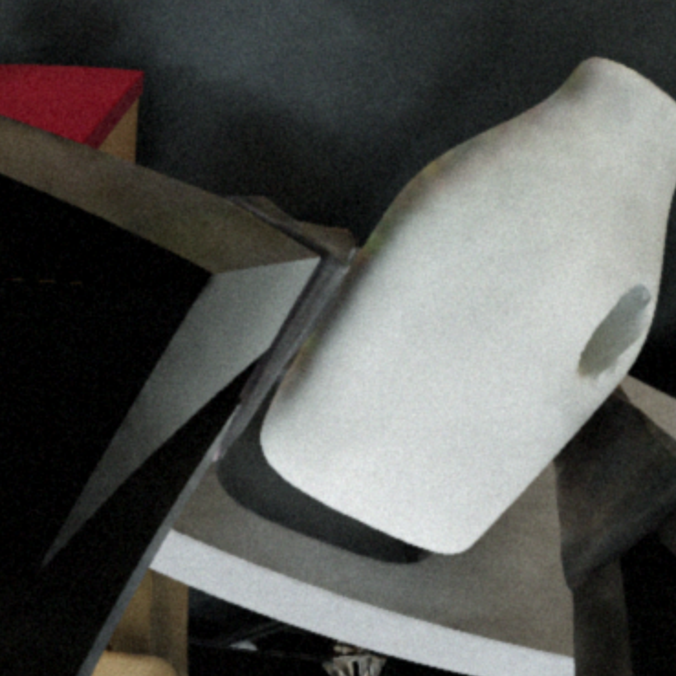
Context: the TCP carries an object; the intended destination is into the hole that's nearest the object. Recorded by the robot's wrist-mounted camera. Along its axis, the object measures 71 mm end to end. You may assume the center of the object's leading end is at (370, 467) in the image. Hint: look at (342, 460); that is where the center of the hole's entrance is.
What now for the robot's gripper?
Tilt the object's rear end 4.7 deg left and 19.8 deg to the near side, pivoting on its leading end. Move the object 5 mm left and 4 mm to the far side. Then slide it straight in.

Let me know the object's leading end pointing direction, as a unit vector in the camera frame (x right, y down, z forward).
[-0.56, 0.75, 0.36]

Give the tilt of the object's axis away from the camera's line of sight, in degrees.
56.8

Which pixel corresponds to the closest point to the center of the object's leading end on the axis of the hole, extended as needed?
(354, 437)

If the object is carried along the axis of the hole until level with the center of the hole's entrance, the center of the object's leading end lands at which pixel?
(356, 489)

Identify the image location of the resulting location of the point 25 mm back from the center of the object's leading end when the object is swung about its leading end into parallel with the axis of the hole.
(429, 372)

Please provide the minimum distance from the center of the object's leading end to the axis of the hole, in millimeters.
6
